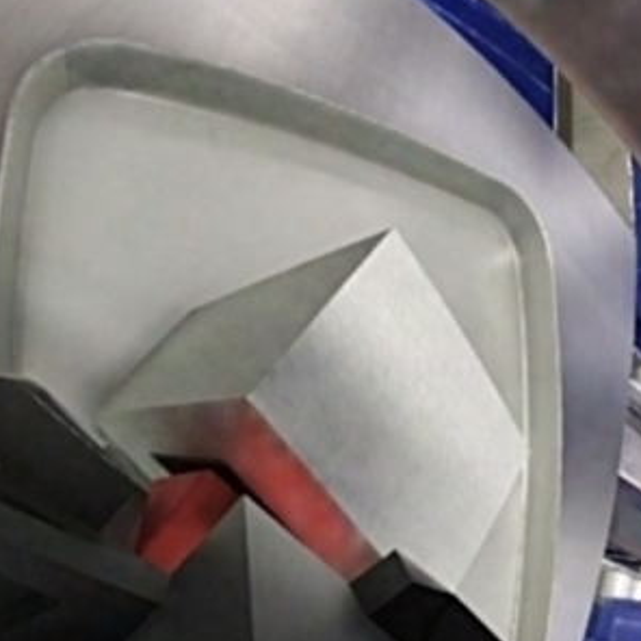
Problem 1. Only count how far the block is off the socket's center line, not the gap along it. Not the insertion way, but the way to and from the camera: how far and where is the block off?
3.7 mm too close to the camera
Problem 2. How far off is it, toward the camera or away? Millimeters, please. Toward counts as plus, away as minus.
+3.7 mm
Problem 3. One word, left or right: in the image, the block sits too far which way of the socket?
right
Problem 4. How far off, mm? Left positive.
-1.6 mm
